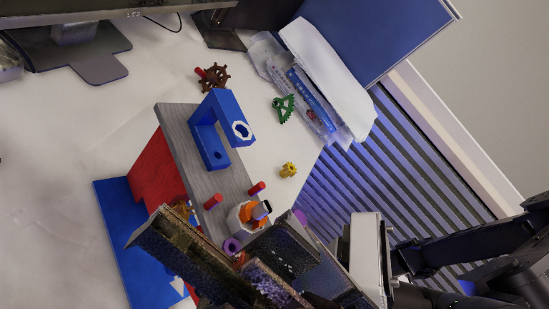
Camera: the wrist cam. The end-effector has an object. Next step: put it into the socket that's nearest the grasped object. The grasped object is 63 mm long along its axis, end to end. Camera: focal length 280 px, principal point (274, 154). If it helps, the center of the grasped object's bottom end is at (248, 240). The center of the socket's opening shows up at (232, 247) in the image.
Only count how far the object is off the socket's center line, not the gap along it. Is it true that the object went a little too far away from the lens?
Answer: No
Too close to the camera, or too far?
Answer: Too close.
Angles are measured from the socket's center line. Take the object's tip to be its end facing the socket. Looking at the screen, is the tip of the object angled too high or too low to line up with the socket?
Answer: Too high
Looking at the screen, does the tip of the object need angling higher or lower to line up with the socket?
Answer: Lower
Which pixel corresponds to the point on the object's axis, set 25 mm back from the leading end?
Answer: (266, 232)
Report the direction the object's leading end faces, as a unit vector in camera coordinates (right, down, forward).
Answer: [-0.66, 0.43, 0.62]
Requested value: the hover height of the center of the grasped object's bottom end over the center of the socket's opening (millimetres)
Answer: 27.9
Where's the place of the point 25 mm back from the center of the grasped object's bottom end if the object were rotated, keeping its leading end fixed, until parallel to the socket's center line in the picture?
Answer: (265, 230)
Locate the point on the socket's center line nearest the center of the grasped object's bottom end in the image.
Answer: (249, 238)
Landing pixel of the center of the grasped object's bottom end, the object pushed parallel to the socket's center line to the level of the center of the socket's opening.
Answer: (231, 249)
